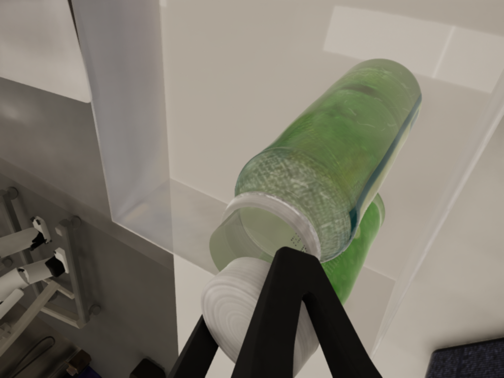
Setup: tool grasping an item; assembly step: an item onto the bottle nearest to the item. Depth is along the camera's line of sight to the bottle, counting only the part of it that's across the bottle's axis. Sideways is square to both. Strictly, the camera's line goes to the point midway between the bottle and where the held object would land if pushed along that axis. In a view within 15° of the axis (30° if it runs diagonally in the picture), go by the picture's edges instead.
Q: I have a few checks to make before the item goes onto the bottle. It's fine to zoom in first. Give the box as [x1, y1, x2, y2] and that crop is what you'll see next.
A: [130, 98, 410, 378]
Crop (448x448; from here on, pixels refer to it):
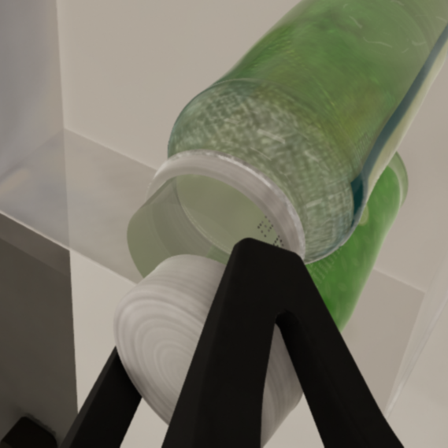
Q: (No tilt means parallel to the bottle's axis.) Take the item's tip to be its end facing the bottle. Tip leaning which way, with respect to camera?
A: Away from the camera.
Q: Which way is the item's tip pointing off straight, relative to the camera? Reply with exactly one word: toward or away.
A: away
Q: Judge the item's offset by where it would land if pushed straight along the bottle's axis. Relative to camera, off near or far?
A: Far
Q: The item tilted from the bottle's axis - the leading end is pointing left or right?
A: Right
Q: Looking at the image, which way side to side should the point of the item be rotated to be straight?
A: Left
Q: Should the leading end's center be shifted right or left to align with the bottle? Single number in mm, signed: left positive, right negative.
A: 14.1
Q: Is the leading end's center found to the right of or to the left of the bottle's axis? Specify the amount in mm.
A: 14.1 mm right
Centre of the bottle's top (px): (190, 266)
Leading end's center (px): (220, 337)
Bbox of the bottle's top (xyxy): [126, 202, 260, 325]
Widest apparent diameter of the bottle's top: 157 px
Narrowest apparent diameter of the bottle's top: 92 px
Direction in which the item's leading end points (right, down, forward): [0.61, -0.38, 0.70]
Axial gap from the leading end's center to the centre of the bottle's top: 8.1 mm
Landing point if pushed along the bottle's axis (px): (237, 310)
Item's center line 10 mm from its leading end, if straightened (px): (197, 373)
